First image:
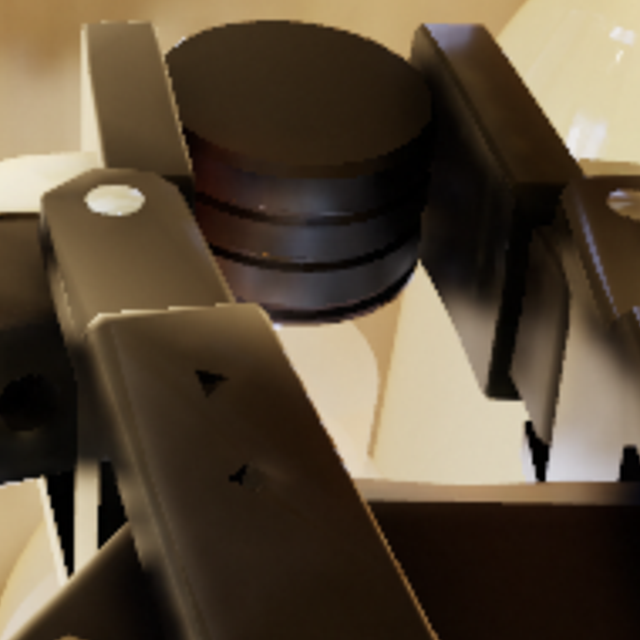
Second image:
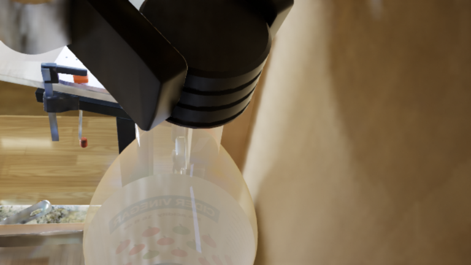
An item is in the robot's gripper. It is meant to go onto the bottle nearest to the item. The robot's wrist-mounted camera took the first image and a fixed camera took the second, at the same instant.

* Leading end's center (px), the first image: (276, 236)
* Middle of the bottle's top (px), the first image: (262, 366)
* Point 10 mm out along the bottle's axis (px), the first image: (269, 304)
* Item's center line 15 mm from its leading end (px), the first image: (288, 119)
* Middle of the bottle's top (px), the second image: (180, 110)
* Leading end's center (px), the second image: (194, 80)
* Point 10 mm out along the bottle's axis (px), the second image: (182, 83)
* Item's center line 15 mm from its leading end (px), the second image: (204, 36)
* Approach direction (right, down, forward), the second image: [-0.13, 0.66, 0.74]
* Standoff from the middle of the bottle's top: 15.1 mm
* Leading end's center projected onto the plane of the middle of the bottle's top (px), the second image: (190, 121)
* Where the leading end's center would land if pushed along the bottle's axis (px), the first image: (265, 332)
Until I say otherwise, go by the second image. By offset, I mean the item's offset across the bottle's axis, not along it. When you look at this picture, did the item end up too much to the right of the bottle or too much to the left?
right
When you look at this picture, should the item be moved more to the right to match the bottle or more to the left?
left
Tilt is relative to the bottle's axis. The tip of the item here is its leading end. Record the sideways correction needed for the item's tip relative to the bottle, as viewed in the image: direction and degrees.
Right, 5°
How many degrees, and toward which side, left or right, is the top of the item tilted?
5 degrees, right
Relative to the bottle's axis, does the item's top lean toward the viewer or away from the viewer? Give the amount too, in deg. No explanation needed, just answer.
Toward, 6 deg
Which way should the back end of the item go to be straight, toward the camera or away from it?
Away from the camera, by 6°.
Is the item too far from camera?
No
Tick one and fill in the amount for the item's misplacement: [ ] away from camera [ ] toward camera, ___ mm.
Toward camera, 4.1 mm
